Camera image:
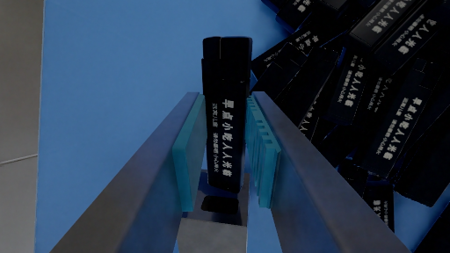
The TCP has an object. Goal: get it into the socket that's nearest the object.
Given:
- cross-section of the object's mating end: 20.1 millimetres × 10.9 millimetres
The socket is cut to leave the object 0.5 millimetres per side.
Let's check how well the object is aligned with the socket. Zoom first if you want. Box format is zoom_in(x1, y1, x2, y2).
zoom_in(100, 33, 320, 253)
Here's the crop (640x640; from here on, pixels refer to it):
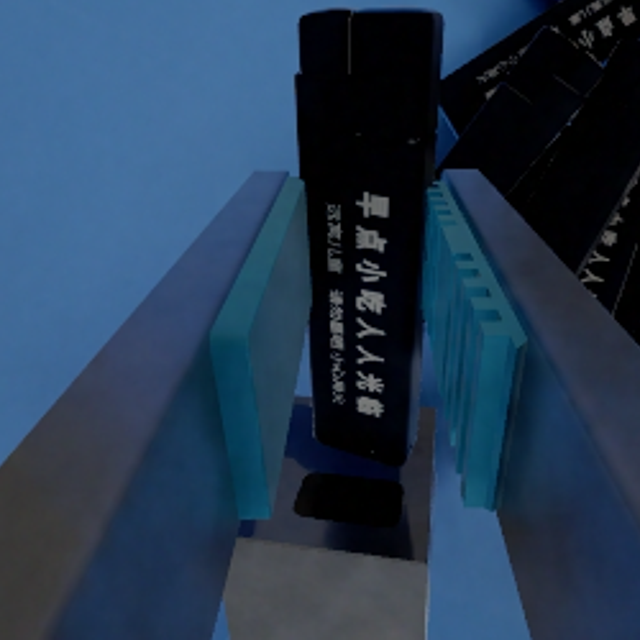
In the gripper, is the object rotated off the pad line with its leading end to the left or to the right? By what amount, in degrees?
0°
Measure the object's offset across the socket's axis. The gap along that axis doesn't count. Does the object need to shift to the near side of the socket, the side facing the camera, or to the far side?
near
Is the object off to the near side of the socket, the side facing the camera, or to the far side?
far
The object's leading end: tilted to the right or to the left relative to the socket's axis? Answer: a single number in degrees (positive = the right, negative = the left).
-1
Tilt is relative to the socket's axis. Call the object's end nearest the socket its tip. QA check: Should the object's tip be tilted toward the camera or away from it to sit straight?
The tip should be tilted 6° toward the camera.
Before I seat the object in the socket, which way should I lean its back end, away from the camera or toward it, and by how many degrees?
Away from the camera, by 6 degrees.
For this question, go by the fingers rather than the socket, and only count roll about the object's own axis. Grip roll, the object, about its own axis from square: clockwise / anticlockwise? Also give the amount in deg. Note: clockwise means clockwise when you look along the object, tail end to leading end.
23° clockwise
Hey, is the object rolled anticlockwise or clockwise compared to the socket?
Clockwise
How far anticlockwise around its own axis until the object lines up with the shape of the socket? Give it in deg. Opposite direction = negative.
13
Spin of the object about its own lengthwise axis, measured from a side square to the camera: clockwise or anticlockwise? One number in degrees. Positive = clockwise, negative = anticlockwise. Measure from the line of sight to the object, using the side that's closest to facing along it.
22
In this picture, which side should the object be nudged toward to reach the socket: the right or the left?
It should be nudged toward the left.
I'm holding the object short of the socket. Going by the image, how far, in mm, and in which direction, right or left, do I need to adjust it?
3.5 mm, left
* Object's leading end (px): (365, 438)
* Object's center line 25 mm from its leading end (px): (365, 336)
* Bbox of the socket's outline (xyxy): [289, 470, 404, 529]
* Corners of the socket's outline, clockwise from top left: (306, 470), (404, 482), (398, 529), (289, 515)
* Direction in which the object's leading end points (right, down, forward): [0.00, 0.90, 0.44]
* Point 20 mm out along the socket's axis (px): (346, 414)
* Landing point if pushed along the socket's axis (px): (365, 474)
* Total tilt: 6°
